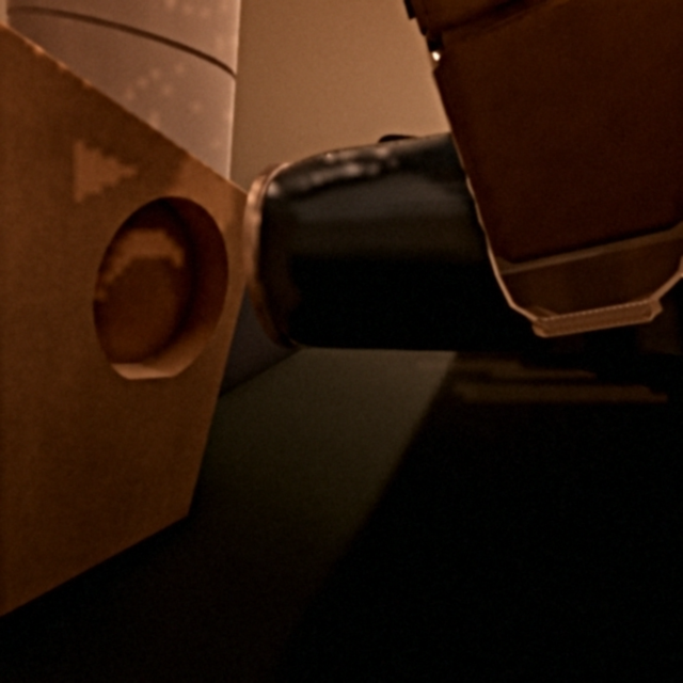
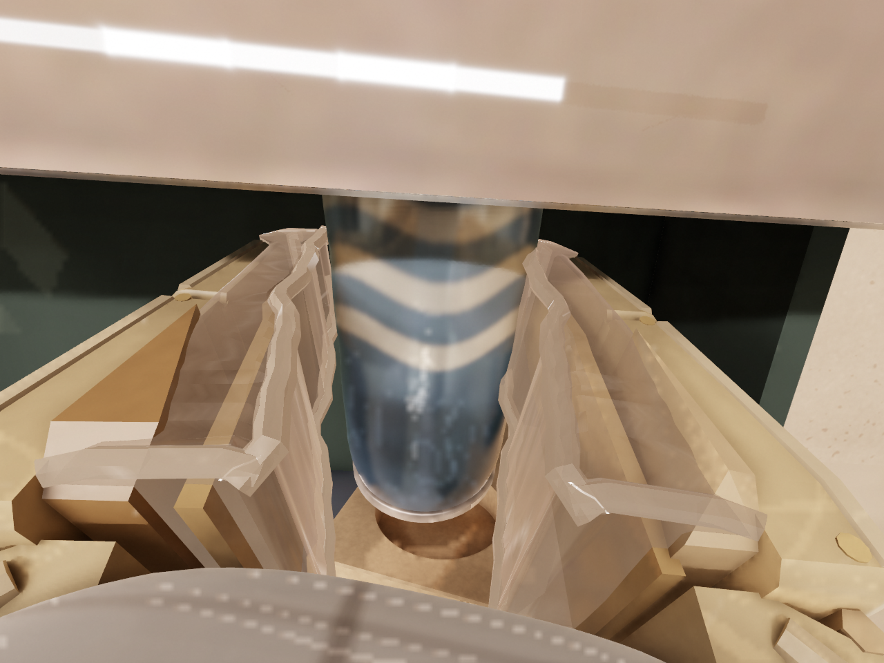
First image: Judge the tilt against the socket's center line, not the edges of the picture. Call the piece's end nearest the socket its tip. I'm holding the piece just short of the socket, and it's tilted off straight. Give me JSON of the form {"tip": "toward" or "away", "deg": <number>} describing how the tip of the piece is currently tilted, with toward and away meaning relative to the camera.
{"tip": "away", "deg": 3}
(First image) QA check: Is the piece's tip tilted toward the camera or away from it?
The tip is tilted 3° away from the camera.
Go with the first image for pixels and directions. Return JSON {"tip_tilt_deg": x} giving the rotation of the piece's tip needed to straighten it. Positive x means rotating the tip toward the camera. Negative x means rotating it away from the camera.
{"tip_tilt_deg": 3}
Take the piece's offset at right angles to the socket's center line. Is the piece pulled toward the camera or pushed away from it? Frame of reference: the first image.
pushed
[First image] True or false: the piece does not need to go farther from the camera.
True
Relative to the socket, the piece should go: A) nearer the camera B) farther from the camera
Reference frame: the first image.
A
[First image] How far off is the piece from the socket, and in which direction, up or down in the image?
18 mm up
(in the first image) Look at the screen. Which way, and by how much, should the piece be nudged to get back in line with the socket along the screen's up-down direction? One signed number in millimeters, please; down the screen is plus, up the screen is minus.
+18 mm
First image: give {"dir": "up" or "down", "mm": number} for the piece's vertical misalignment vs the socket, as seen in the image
{"dir": "up", "mm": 18}
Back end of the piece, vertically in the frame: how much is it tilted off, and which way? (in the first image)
14°, up
